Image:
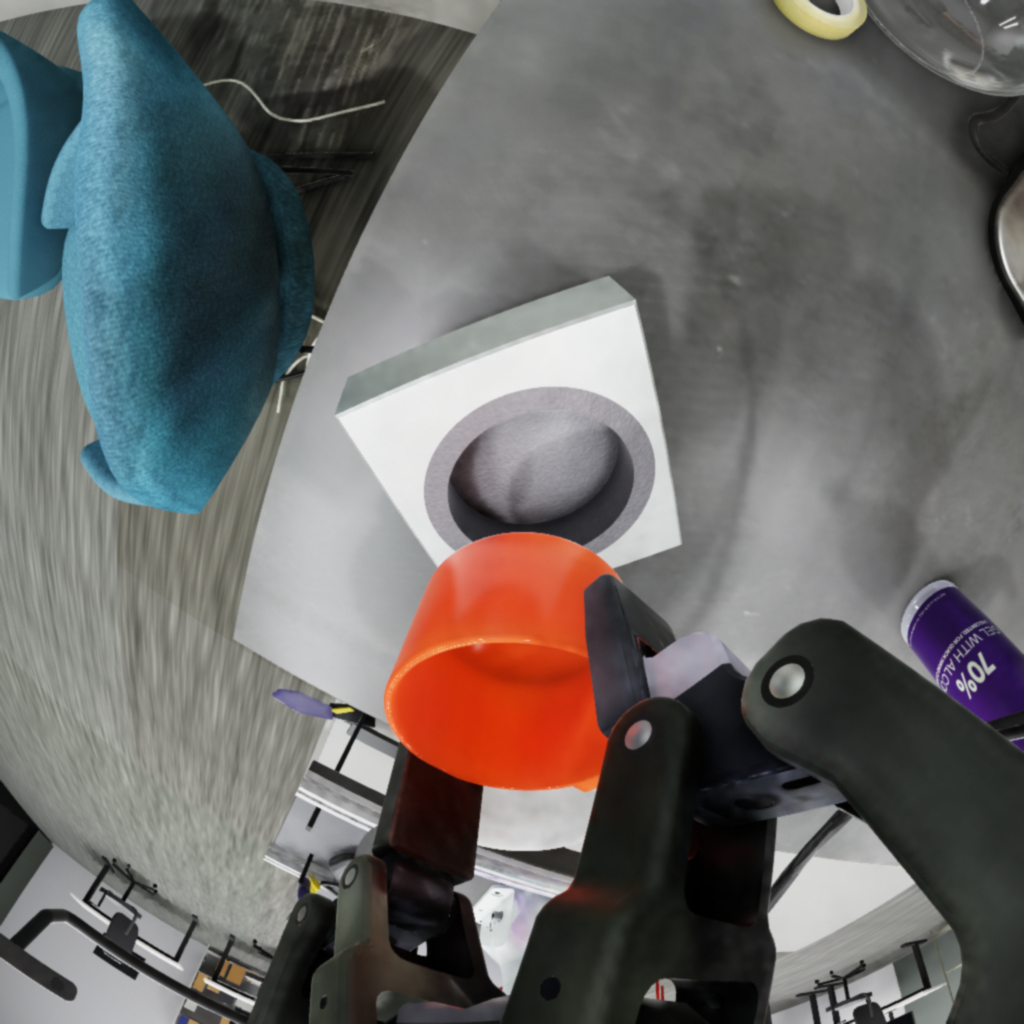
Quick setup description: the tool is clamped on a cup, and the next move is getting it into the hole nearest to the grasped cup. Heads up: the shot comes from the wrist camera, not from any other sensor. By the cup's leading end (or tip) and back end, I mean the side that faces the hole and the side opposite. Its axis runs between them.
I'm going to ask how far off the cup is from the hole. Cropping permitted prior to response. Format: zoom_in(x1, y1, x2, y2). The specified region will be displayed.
zoom_in(330, 320, 800, 790)
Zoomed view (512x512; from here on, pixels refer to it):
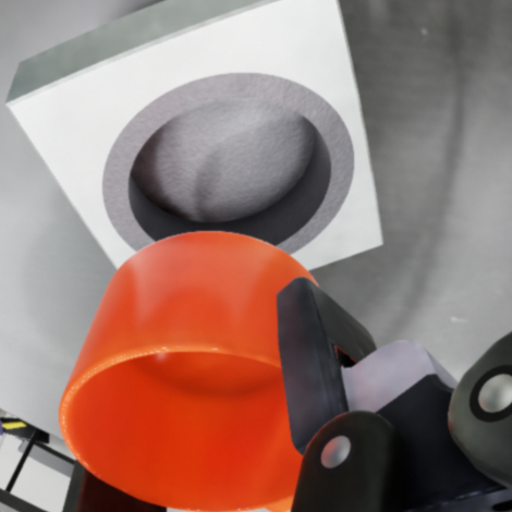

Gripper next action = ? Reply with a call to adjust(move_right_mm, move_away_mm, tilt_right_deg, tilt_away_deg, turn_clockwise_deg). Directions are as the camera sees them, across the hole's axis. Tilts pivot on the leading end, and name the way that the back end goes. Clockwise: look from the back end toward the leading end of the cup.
adjust(11.0, -4.2, 9, 13, 0)
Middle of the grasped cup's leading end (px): (214, 318)
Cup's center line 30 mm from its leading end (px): (205, 424)
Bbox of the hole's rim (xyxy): [128, 98, 330, 259]
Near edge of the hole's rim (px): (215, 100)
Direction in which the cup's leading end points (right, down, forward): [0.08, -0.51, 0.86]
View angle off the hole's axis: 40°
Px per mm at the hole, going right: 3.7
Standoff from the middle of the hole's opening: 38.4 mm
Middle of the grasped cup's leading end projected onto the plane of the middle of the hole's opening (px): (195, 207)
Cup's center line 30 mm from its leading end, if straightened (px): (235, 438)
